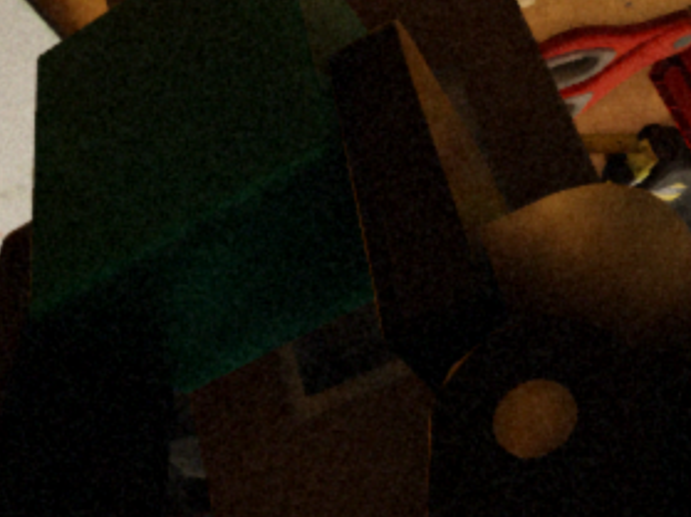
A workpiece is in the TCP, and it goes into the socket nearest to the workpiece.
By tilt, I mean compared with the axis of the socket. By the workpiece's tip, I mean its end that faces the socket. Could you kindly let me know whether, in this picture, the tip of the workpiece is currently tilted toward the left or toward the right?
The tip is tilted toward the right.

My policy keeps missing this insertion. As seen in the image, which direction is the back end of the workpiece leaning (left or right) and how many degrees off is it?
Left, 9 degrees

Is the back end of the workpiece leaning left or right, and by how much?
Left, 9°

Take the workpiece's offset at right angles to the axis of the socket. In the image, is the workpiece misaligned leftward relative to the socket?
Yes

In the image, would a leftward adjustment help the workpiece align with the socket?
No

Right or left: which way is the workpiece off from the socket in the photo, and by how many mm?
Left, 2.9 mm

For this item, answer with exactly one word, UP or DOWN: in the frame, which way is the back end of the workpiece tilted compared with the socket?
UP

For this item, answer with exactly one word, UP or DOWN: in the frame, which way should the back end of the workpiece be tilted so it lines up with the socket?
DOWN

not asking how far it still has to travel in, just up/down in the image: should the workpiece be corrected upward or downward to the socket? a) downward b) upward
b
